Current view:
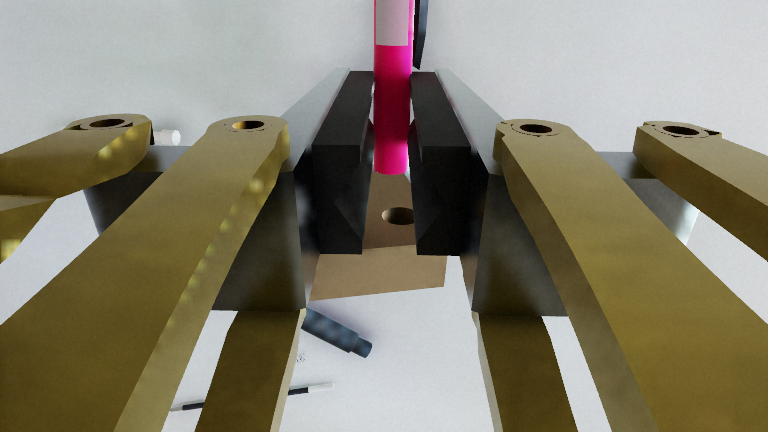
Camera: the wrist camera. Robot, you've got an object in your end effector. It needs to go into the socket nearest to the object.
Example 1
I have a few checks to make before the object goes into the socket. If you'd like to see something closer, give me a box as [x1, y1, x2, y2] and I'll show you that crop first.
[260, 40, 490, 270]
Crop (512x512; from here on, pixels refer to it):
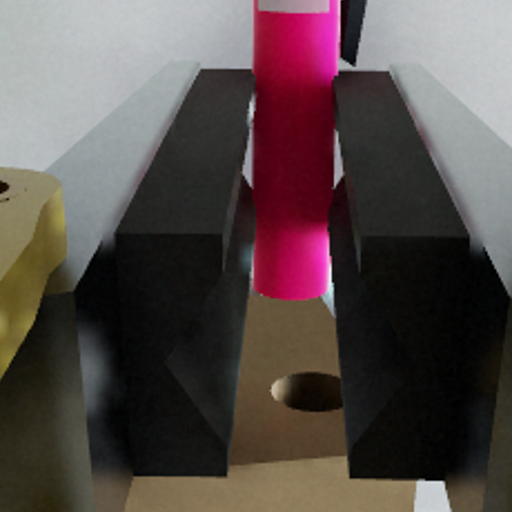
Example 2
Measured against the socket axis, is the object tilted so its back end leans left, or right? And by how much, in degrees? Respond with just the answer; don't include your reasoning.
left, 1 deg
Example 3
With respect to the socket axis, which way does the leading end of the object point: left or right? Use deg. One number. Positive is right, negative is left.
1
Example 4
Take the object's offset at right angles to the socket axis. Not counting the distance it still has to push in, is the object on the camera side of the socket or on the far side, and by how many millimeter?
On the far side, 2.3 mm.
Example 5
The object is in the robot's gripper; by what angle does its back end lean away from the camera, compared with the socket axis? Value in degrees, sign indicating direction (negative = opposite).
1
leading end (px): x=290, y=285
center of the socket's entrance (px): x=313, y=391
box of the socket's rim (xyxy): [271, 372, 355, 411]
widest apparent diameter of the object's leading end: 77 px
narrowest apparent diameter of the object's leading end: 27 px
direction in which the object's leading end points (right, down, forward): [-0.01, 0.89, 0.46]
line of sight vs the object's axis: 69 deg
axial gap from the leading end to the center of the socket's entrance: 15.6 mm
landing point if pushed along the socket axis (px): x=287, y=382
